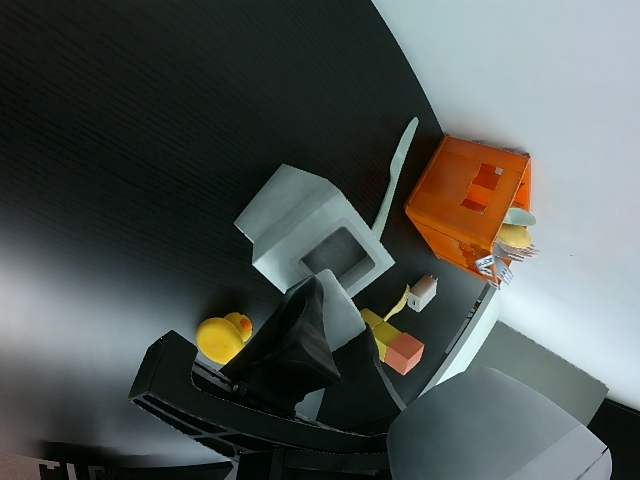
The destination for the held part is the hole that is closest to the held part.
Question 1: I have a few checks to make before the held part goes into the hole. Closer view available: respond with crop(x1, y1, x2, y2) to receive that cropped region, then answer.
crop(240, 180, 440, 380)
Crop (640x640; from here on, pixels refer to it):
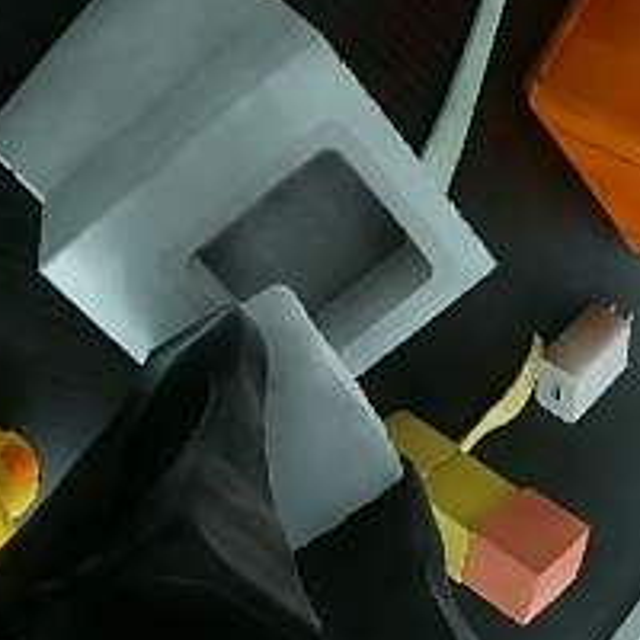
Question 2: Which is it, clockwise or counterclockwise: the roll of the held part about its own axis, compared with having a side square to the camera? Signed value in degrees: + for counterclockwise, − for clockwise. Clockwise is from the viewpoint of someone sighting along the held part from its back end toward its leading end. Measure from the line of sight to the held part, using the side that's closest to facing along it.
12
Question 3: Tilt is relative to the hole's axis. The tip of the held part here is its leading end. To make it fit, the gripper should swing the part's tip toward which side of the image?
Right
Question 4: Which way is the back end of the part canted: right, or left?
It's canted right.
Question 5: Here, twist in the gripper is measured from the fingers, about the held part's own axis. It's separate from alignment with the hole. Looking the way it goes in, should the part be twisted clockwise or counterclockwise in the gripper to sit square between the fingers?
It should be twisted counterclockwise in the gripper.
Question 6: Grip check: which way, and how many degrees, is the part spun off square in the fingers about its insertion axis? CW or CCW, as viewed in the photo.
CW 9°
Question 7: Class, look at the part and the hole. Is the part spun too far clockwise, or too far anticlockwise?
clockwise
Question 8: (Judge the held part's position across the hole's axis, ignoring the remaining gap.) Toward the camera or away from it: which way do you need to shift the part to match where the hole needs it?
Toward
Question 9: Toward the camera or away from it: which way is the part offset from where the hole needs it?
Away
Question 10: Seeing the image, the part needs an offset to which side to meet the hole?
The right
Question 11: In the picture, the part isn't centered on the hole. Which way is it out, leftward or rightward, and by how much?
Leftward, 18.8 mm
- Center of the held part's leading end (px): (252, 385)
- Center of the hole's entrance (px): (313, 269)
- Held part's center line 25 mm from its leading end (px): (286, 461)
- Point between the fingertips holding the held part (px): (276, 403)
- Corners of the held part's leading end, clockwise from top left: (129, 373), (280, 272), (365, 396), (227, 486)
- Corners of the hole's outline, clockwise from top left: (176, 266), (331, 139), (439, 272), (296, 385)
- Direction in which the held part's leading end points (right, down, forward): [-0.23, -0.32, 0.92]
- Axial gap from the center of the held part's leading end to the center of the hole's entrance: 8.2 mm
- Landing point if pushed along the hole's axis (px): (244, 362)
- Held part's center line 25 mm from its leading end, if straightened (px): (278, 468)
